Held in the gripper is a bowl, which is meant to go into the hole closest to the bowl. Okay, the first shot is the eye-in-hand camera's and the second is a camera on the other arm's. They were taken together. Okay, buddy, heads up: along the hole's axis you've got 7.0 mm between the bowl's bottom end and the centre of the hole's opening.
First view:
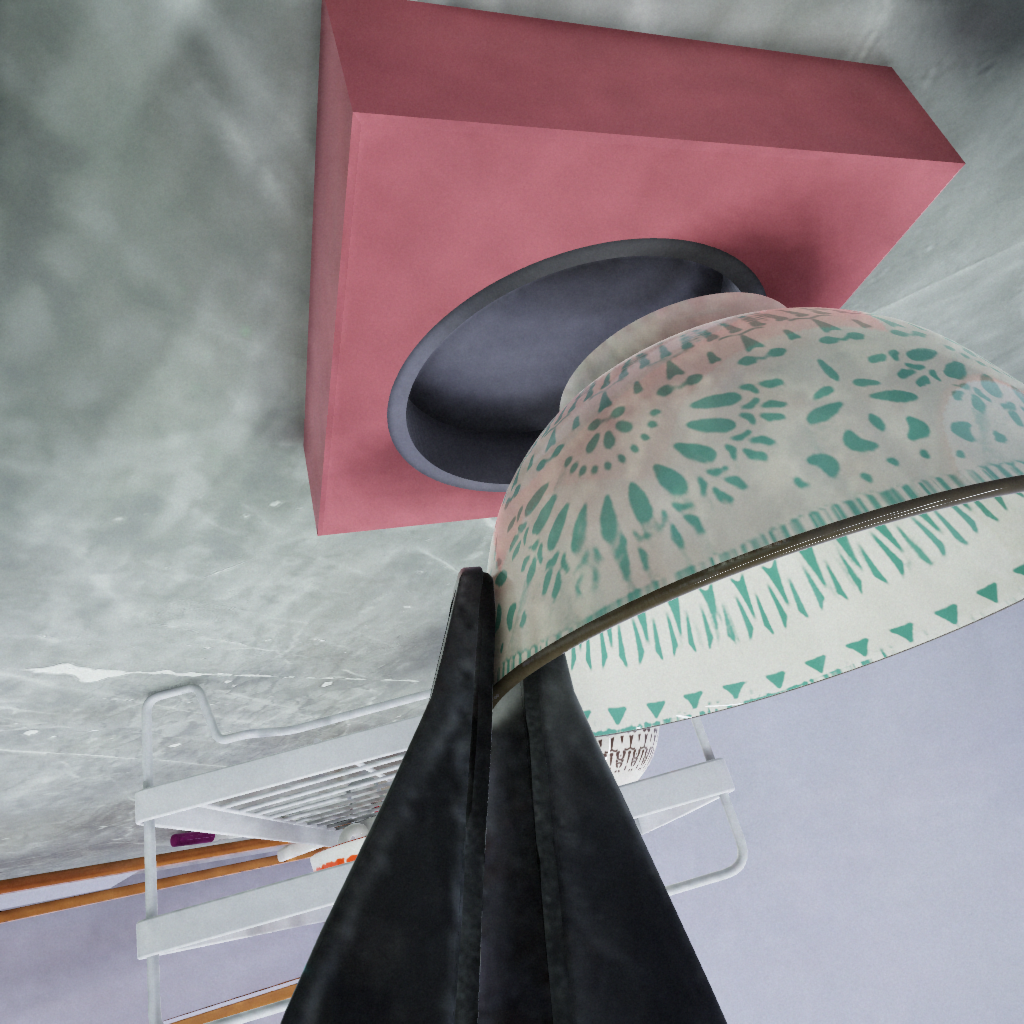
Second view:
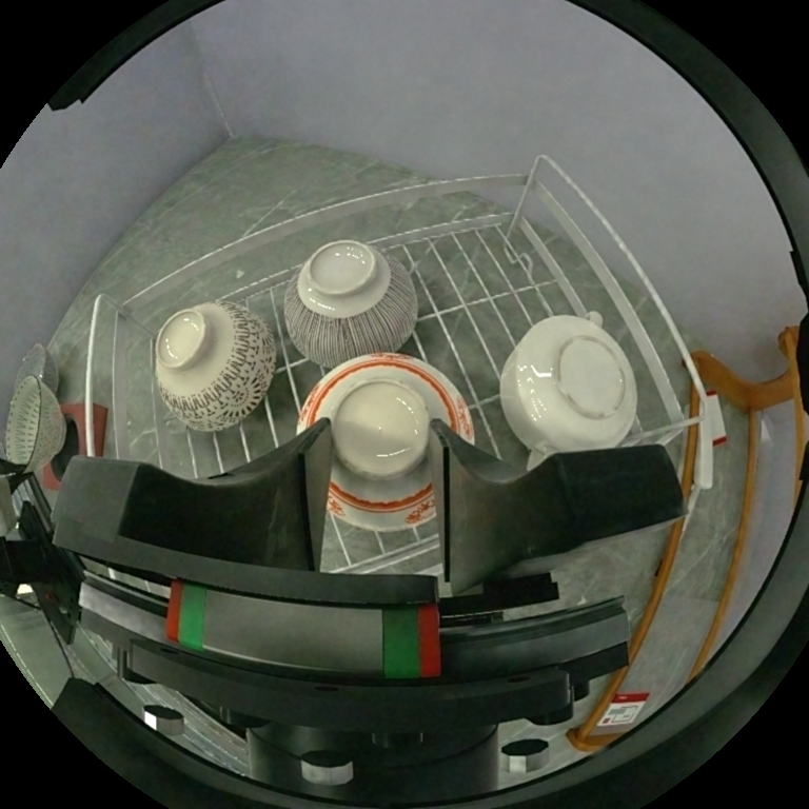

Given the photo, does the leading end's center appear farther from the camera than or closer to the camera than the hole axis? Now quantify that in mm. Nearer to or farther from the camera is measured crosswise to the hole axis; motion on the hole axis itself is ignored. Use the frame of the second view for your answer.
Farther, 14 mm
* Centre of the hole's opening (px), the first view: (579, 391)
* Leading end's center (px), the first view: (675, 378)
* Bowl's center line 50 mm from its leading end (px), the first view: (763, 585)
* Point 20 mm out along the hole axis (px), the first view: (606, 464)
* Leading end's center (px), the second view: (57, 433)
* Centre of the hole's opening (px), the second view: (63, 447)
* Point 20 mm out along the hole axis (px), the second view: (52, 444)
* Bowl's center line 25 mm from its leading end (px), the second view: (42, 429)
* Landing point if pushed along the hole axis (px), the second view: (60, 434)
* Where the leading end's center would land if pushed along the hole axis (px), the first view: (664, 353)
